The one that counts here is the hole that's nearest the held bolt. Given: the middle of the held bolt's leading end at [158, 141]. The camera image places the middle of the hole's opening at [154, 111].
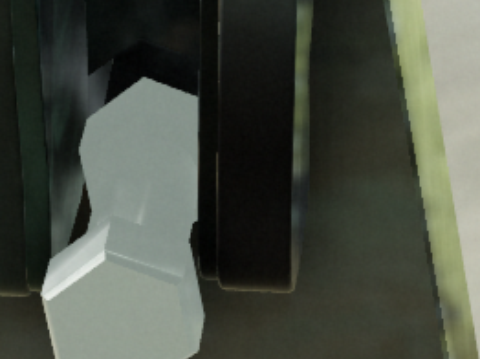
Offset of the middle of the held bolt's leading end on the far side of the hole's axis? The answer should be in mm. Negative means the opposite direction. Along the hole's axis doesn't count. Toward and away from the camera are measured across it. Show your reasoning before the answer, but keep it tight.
Leading end at [158, 141], hole at [154, 111]
Gap along the axis ≈ 1.5 mm
Pushed straight in, it lands at [159, 133]
Its miss has a component of 21.1 px away from the camera
Scale that way ≈ 11.3 px/mm
Offset = 21.1 / 11.3 = 1.9 mm
Answer: 1.9
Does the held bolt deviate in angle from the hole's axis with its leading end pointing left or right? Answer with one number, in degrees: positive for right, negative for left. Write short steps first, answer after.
Leading end at [158, 141]
20 mm back along its center line: [132, 261]
If it were straight, that would be at [137, 265]
The difference has a component of 4.9 px left
At about 13.64 px/mm, that's 4.9 / 13.64 = 0.4 mm
Its rear end leans asin(0.4 / 20) = 1° that way, so its leading end points right
Answer: 1
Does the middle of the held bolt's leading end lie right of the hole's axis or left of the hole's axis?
right
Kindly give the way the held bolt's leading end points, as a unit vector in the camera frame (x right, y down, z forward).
[0.03, -0.44, 0.90]
